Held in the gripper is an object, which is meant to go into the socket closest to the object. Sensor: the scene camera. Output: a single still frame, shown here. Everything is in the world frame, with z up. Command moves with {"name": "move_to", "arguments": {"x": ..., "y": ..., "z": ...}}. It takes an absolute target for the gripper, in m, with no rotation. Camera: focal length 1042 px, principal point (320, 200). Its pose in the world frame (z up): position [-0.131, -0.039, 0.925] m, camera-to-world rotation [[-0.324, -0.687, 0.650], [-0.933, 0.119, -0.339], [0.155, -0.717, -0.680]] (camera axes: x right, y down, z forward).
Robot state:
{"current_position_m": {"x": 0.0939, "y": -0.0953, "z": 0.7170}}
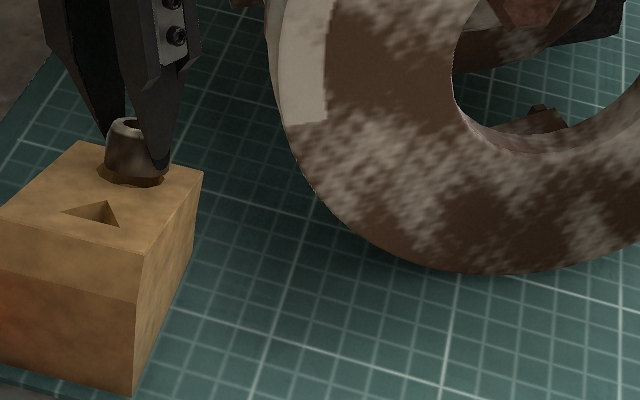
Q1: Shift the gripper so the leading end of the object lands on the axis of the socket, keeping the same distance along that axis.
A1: {"name": "move_to", "arguments": {"x": 0.0968, "y": -0.0947, "z": 0.7161}}
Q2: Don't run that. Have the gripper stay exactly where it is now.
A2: {"name": "move_to", "arguments": {"x": 0.0939, "y": -0.0953, "z": 0.7170}}
